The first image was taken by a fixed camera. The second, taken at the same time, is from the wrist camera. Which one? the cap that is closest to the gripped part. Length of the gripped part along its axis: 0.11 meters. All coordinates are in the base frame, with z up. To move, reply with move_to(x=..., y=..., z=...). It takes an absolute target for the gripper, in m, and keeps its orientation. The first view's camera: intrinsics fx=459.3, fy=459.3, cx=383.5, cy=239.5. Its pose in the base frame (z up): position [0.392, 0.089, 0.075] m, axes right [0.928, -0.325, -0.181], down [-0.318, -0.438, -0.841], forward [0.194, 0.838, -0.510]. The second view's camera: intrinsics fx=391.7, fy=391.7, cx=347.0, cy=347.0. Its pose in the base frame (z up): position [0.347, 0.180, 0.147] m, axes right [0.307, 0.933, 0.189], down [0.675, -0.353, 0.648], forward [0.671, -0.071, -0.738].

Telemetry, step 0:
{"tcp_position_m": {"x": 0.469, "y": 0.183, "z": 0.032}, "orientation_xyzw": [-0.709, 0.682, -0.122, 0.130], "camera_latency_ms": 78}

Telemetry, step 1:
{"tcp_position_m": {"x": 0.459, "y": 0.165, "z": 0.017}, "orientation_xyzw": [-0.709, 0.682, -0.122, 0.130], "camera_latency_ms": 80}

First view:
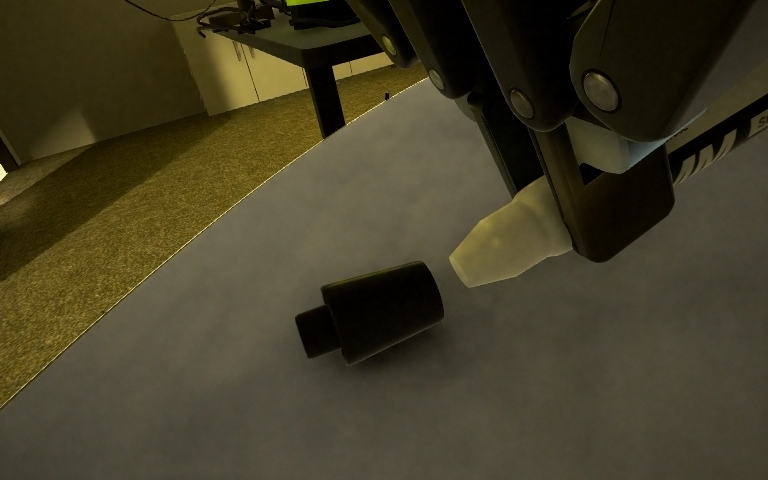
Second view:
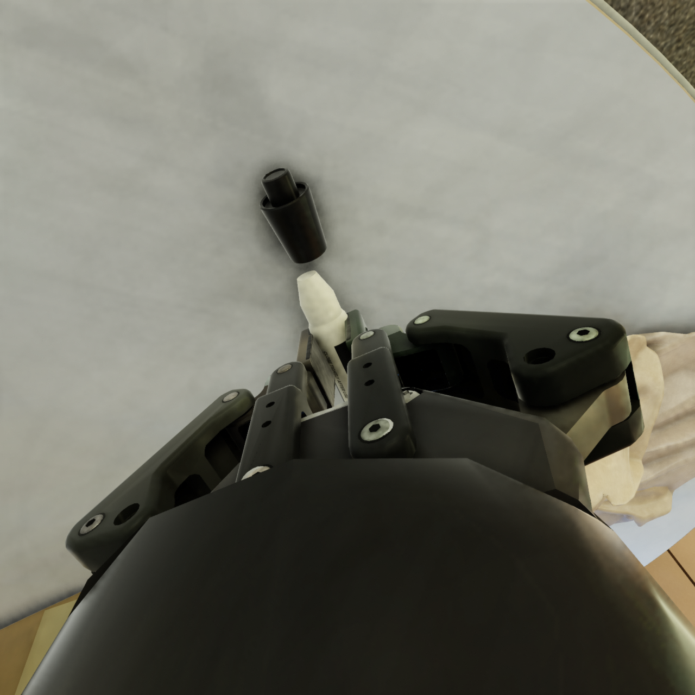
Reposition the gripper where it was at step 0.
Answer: move_to(x=0.469, y=0.183, z=0.032)
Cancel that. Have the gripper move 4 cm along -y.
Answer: move_to(x=0.459, y=0.125, z=0.017)
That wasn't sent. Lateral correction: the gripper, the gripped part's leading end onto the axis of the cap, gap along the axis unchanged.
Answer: move_to(x=0.459, y=0.169, z=0.012)
